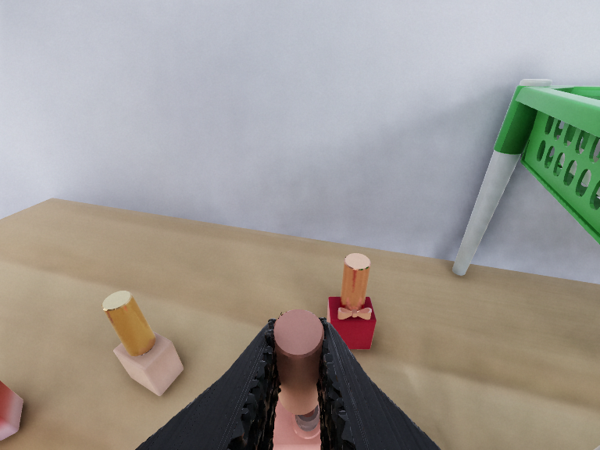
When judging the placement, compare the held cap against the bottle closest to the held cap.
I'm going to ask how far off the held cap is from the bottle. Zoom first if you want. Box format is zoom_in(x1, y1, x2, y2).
zoom_in(210, 290, 370, 450)
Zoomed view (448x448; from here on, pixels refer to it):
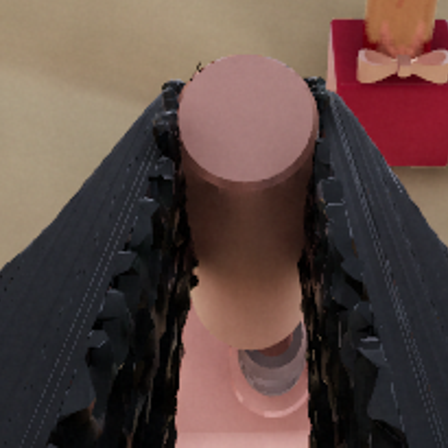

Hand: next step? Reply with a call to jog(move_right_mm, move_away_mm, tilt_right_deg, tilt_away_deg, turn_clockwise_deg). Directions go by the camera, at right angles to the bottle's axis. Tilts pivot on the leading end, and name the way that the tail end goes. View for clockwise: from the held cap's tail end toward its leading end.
jog(3.0, 1.6, 0, 6, 0)

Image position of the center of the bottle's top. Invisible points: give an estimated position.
(271, 332)

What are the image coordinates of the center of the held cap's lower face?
(250, 277)

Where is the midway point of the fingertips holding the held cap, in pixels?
(250, 124)

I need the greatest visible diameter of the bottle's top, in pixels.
73 px

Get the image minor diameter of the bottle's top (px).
64 px

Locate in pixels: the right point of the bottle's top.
(304, 331)

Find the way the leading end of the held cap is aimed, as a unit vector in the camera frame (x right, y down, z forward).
[0.01, 0.78, 0.62]

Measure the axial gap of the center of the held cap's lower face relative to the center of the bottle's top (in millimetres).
20 mm

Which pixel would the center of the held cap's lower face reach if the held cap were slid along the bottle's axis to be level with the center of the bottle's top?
(253, 344)

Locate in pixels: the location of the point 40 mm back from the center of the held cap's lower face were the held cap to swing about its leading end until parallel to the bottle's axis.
(244, 97)

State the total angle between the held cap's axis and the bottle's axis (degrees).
6°
